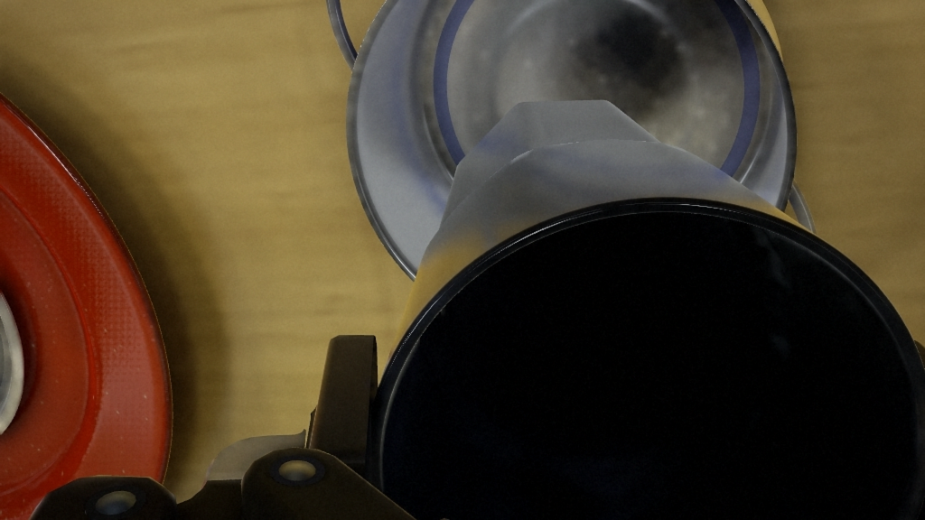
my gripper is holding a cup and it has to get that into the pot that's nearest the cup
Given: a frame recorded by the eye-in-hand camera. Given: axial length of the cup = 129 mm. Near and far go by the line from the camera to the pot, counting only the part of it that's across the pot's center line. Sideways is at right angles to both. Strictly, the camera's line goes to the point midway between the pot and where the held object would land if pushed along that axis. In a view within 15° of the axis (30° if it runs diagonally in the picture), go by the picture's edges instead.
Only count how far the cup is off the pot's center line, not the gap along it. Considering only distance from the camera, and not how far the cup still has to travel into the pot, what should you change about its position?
Move it closer to the camera

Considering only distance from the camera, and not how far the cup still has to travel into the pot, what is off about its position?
It is too far from the camera

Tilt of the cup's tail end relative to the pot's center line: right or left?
Right

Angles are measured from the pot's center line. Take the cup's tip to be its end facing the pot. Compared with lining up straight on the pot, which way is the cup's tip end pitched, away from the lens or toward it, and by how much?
Away from the lens, 10°

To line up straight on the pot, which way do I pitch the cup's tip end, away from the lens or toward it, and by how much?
Toward the lens, 10°

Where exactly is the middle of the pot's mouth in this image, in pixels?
(559, 149)

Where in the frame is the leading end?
(561, 203)

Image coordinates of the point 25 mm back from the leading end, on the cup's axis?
(571, 234)

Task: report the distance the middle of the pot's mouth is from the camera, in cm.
27.3 cm

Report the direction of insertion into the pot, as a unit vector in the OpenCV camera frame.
[0.25, -0.39, 0.88]

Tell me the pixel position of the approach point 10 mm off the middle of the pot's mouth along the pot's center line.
(552, 162)

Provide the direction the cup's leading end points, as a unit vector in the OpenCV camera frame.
[0.00, -0.33, 0.94]

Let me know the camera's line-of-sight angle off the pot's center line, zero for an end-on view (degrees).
20

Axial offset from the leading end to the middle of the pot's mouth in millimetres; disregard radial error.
11.2 mm

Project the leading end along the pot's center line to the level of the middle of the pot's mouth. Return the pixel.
(568, 188)

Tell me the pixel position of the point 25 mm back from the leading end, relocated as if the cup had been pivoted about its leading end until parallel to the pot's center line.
(543, 240)

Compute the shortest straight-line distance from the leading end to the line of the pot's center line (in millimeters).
10.6

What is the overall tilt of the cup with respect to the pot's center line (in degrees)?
15
